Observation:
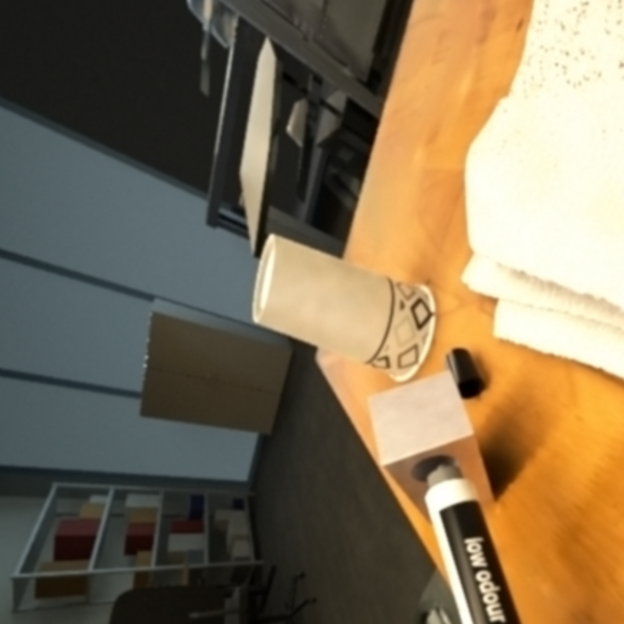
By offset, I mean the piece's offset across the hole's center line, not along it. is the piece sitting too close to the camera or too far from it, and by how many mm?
too close to the camera, 6 mm
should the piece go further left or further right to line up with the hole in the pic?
further left
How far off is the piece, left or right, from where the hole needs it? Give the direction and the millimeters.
3 mm right
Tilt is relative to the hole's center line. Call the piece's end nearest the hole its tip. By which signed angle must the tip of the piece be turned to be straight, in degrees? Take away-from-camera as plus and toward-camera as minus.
+6.8°
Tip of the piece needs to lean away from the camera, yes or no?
Yes
